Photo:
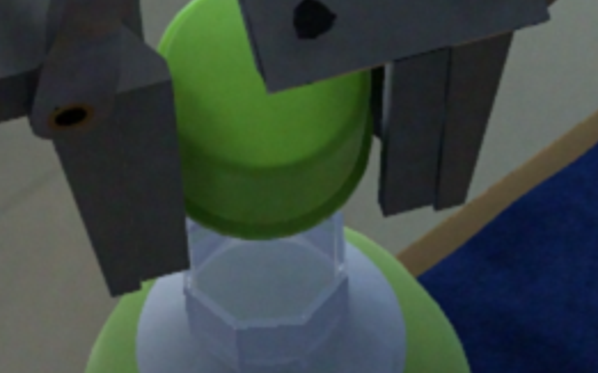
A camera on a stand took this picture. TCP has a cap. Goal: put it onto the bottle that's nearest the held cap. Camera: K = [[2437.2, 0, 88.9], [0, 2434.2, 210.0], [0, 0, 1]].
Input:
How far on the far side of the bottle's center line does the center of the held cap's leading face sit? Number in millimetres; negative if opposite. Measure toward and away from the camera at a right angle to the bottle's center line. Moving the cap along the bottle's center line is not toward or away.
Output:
7.6
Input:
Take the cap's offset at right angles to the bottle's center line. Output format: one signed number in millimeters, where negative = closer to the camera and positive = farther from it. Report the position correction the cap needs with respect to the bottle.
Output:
-7.6
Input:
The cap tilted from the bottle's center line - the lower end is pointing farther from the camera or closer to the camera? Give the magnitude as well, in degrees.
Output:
Farther, 6°
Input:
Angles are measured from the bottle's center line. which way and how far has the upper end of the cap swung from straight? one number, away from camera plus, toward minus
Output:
-6°
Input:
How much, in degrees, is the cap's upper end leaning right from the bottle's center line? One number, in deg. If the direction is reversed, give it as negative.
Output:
3
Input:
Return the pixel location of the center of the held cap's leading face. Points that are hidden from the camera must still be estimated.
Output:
[257, 132]
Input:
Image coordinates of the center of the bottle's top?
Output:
[263, 250]
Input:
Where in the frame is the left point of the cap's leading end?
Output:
[144, 139]
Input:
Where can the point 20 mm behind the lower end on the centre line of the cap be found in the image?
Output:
[261, 80]
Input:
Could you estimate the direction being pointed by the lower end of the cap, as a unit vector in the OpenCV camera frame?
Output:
[0.04, 0.33, 0.94]
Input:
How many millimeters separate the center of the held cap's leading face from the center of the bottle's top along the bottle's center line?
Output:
24.5 mm
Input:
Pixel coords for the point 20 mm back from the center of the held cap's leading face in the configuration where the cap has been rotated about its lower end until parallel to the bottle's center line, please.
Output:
[252, 66]
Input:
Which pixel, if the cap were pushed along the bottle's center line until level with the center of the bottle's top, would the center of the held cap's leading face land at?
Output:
[263, 205]
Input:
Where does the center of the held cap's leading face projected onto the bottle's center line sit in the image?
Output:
[257, 180]
